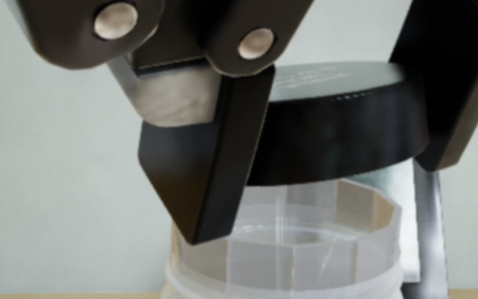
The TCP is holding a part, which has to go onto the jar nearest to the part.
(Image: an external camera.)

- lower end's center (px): (302, 151)
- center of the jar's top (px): (289, 204)
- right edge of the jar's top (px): (401, 209)
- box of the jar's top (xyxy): [174, 170, 400, 246]
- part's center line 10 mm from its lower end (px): (296, 98)
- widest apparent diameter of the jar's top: 227 px
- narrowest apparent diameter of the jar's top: 75 px
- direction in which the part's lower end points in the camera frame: [0.08, 0.97, 0.21]
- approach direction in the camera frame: [-0.09, 0.97, 0.24]
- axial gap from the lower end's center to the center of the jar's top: 8.8 mm
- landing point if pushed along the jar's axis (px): (299, 196)

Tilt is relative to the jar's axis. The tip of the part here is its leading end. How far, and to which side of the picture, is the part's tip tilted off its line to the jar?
9° to the right

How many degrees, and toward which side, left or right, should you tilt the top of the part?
9 degrees, right

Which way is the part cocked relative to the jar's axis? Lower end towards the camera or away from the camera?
towards

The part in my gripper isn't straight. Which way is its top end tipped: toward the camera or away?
Away from the camera.

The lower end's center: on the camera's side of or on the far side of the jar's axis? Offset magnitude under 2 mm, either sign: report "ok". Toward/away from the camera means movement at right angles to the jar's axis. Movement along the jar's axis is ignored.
far side

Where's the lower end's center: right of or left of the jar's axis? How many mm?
right, 1.7 mm

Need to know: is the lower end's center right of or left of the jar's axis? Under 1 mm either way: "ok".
right
